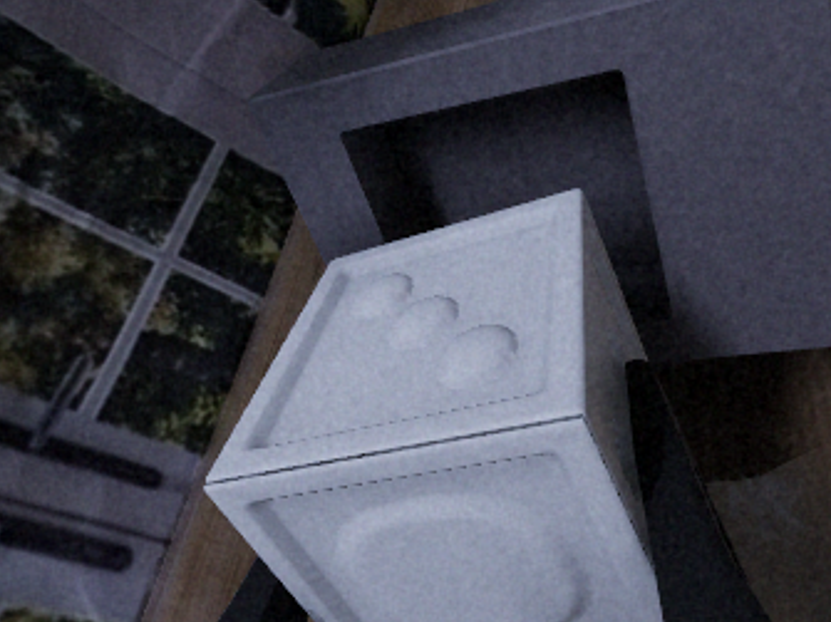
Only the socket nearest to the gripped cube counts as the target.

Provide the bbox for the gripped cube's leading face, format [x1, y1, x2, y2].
[329, 184, 663, 438]
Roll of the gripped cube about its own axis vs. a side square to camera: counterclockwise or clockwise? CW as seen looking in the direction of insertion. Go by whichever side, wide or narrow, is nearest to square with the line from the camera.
Counterclockwise
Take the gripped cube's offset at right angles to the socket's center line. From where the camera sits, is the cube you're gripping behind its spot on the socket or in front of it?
Behind
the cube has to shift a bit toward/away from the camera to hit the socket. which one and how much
toward, 21 mm
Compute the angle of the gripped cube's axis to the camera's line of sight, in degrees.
40.9 degrees
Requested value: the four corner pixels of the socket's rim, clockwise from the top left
(338, 132), (621, 67), (673, 318), (428, 345)
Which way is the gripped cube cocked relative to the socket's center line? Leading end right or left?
Left
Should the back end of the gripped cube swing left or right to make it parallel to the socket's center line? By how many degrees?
Left, 2.0 degrees
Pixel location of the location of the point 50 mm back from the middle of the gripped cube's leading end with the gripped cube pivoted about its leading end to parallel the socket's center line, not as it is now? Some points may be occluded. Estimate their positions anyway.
(449, 566)
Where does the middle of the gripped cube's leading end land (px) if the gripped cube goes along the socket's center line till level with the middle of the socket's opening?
(503, 312)
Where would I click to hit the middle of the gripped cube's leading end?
(499, 329)
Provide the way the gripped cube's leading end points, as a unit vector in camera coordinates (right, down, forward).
[0.14, -0.48, 0.87]
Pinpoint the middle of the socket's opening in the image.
(510, 228)
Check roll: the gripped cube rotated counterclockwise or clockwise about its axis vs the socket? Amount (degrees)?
Counterclockwise, 5.9 degrees
